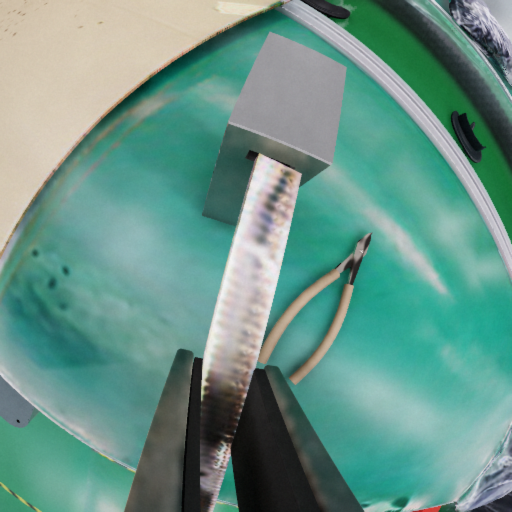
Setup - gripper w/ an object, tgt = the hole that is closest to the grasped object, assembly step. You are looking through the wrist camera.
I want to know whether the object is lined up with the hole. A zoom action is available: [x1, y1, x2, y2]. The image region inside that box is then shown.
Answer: [160, 100, 410, 350]
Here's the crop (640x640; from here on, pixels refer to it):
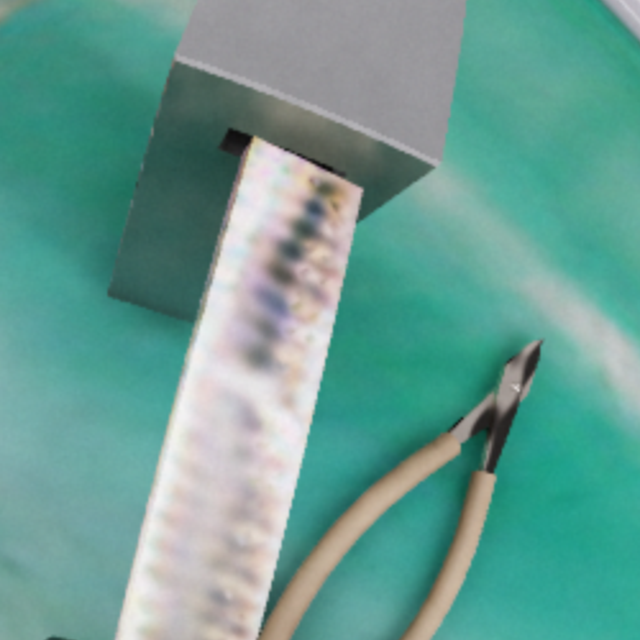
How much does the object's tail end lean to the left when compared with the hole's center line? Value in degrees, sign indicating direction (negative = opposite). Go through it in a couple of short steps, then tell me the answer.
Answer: Leading end at x=303, y=163
30 mm back along its center line: x=228, y=453
If it were straight, that would be at x=223, y=452
The difference has a component of 5.3 px to the right
At about 10.76 px/mm, that's 5.3 / 10.76 = 0.5 mm
Its tail end leans asin(0.5 / 30) = 1° that way, so its leading end points to the left
Answer: -1
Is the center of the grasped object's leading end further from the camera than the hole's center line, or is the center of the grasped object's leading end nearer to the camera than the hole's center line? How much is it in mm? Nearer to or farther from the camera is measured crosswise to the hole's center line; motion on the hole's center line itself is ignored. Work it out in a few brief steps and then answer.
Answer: Leading end at x=303, y=163, hole at x=281, y=160
Gap along the axis ≈ 1.4 mm
Pushed straight in, it lands at x=307, y=152
Its miss has a component of 15.0 px nearer to the camera
Scale that way ≈ 4.51 px/mm
Offset = 15.0 / 4.51 = 3.3 mm
Answer: Nearer, 3.3 mm
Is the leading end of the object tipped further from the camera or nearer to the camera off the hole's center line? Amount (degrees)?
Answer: Nearer, 4°
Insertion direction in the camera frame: [0.26, -0.96, 0.12]
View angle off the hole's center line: 62°
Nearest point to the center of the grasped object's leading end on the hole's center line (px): x=278, y=171
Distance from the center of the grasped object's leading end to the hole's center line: 4.0 mm
